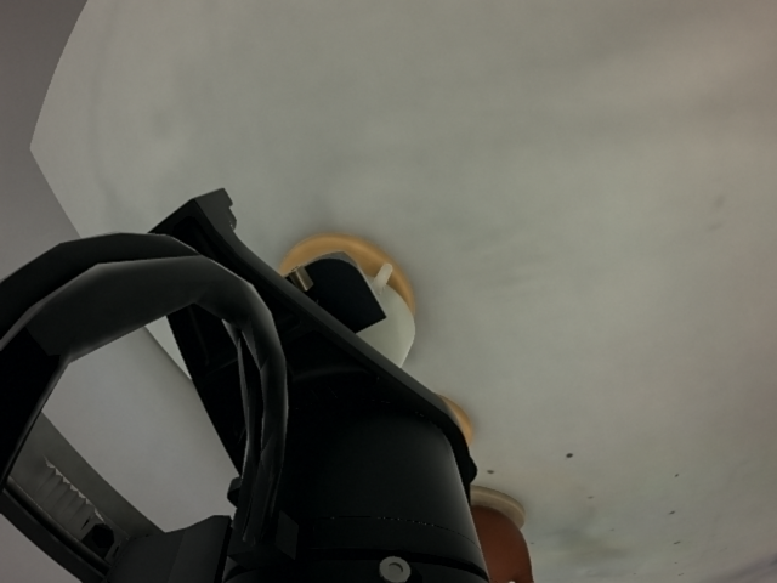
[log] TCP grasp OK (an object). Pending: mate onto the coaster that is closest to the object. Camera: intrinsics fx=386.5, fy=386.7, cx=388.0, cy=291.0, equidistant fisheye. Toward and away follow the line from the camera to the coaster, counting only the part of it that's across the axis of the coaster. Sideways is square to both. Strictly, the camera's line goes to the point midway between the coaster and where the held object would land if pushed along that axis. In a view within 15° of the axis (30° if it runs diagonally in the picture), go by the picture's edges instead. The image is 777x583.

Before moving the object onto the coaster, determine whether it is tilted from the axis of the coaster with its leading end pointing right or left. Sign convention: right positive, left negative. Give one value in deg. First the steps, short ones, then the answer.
Leading end at (360, 320)
10 mm back along its center line: (353, 332)
If it were straight, that would be at (353, 333)
The difference has a component of 0.3 px left
At about 2.11 px/mm, that's 0.3 / 2.11 = 0.1 mm
Its rear end leans asin(0.1 / 10) = 1° that way, so its leading end points right
Answer: 1
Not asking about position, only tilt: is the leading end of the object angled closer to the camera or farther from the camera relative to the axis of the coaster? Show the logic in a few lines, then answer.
Leading end at (360, 320)
10 mm back along its center line: (353, 332)
If it were straight, that would be at (353, 333)
The difference has a component of 0.5 px closer to the camera
At about 1.49 px/mm, that's 0.5 / 1.49 = 0.3 mm
Its rear end leans asin(0.3 / 10) = 2° that way, so its leading end points farther from the camera
Answer: farther
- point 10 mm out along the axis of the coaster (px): (332, 317)
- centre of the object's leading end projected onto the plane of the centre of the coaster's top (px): (362, 317)
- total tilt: 2 deg
